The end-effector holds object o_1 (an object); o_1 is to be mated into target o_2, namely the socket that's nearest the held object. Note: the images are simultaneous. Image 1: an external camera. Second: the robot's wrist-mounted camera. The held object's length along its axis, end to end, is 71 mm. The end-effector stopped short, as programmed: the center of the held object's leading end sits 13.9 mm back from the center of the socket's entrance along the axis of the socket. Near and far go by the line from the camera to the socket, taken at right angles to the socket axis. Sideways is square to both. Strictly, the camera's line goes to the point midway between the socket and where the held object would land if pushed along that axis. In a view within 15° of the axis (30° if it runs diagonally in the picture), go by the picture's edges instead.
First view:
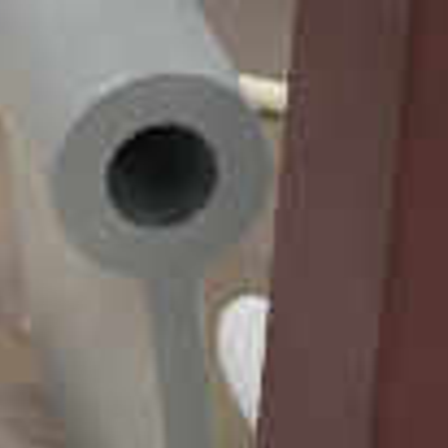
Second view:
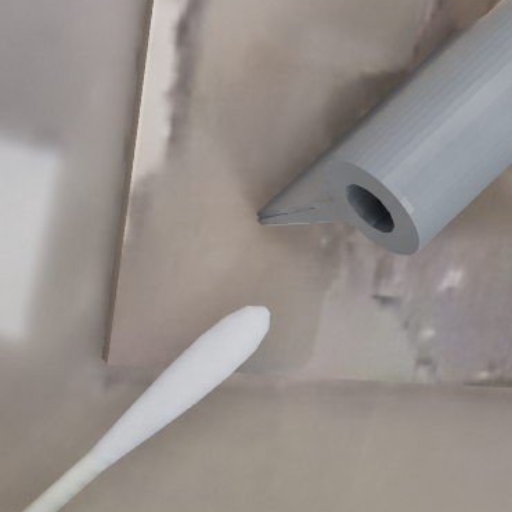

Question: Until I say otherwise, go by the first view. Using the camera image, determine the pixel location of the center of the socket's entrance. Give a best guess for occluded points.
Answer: [162, 176]
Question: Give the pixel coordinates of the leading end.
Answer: [243, 312]
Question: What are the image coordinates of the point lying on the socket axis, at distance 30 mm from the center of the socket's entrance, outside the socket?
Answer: [293, 414]
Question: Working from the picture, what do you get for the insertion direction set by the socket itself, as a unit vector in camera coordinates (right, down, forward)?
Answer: [-0.24, -0.46, 0.85]
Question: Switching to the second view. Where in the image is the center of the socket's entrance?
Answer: [369, 208]
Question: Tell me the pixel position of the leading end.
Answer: [266, 309]
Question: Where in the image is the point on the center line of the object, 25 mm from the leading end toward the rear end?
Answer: [77, 478]
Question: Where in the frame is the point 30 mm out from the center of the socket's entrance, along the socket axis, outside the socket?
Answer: [144, 418]
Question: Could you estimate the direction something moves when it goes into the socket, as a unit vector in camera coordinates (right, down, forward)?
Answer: [0.73, -0.67, 0.08]
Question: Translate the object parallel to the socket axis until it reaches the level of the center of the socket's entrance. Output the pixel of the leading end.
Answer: [365, 217]
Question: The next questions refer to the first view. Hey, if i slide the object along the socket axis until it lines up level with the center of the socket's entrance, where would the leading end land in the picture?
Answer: [184, 205]
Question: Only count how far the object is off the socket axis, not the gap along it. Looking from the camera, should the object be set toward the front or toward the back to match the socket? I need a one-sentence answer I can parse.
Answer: It should be set toward the front.
